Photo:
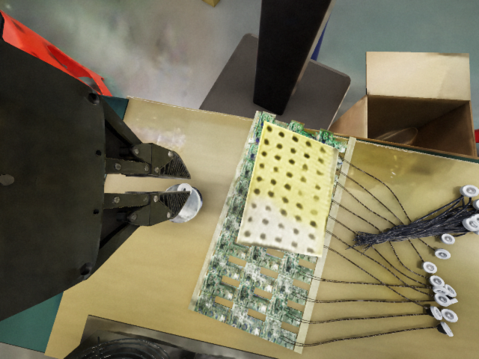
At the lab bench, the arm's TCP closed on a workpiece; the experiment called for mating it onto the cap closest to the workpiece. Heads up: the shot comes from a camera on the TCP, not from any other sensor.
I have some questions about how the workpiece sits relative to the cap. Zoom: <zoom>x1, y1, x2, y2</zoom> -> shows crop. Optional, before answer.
<zoom>130, 120, 240, 230</zoom>
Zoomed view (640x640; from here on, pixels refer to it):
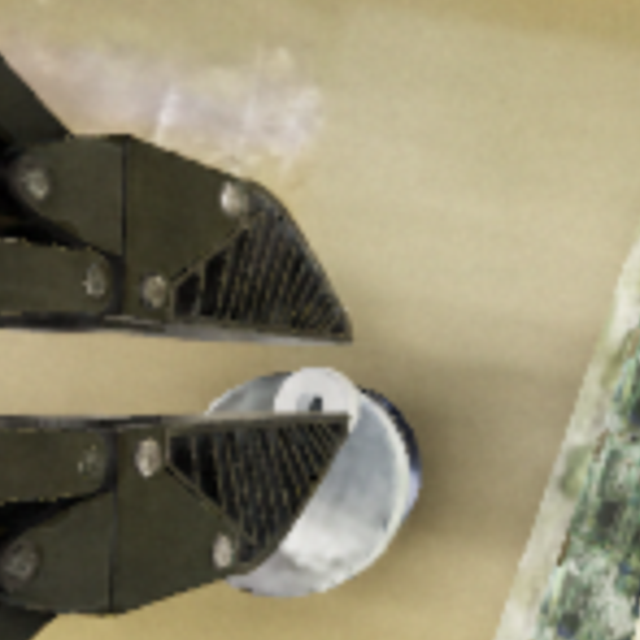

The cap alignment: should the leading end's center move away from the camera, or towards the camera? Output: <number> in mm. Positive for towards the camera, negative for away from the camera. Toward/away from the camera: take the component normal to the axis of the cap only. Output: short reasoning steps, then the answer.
Leading end at (322, 409), cap at (284, 483)
Gap along the axis ≈ 5.9 mm
Pushed straight on, it lands at (331, 411)
Its miss has a component of 33.9 px towards the camera
Scale that way ≈ 4.8 px/mm
Offset = 33.9 / 4.8 = 7.1 mm
=> -7.1

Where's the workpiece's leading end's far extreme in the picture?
(286, 404)

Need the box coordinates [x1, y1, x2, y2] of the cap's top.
[172, 371, 397, 598]

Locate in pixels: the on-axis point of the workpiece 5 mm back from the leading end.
(309, 406)

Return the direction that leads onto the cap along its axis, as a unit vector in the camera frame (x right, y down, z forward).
[0.03, 0.15, 0.99]

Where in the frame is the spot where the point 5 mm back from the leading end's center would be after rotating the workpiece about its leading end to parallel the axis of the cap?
(313, 406)
